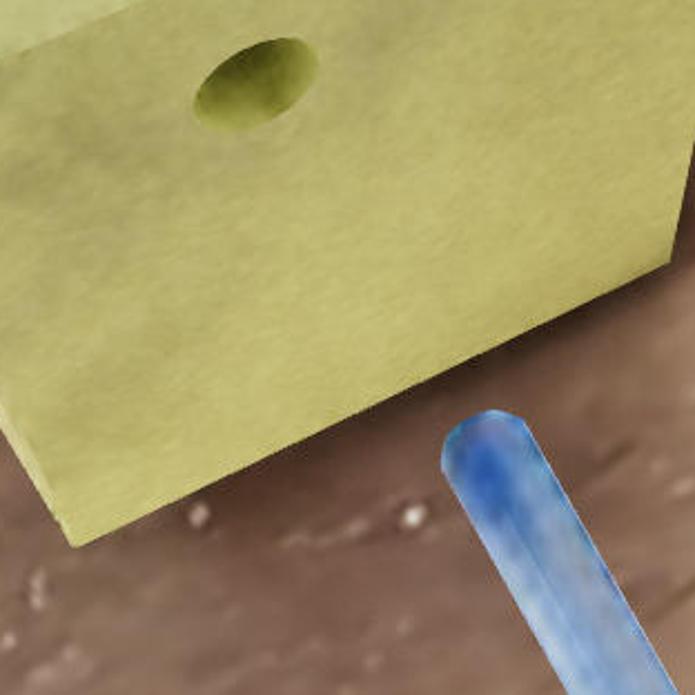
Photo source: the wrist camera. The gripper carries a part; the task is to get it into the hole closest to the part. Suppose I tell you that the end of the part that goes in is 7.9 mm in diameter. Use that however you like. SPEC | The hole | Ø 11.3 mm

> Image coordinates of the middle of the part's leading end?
(474, 430)
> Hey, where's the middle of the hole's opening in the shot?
(256, 86)
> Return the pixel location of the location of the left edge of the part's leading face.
(433, 454)
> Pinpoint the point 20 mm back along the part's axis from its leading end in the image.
(590, 636)
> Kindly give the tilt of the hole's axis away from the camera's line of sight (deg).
61°
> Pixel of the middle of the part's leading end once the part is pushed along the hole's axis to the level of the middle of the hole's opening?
(276, 101)
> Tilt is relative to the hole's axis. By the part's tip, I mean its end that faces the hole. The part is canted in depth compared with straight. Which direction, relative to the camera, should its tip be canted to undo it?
Toward the camera
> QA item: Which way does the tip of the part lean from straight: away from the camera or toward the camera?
The tip leans 3° away from the camera.
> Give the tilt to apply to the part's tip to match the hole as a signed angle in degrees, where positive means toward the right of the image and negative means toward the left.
-2°
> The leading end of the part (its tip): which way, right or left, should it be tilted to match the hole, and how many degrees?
Left, 2°
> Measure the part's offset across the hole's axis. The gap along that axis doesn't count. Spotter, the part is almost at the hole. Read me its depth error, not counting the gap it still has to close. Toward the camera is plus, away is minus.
-3.5 mm
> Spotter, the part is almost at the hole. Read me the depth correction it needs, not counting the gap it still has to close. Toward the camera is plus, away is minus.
+3.5 mm
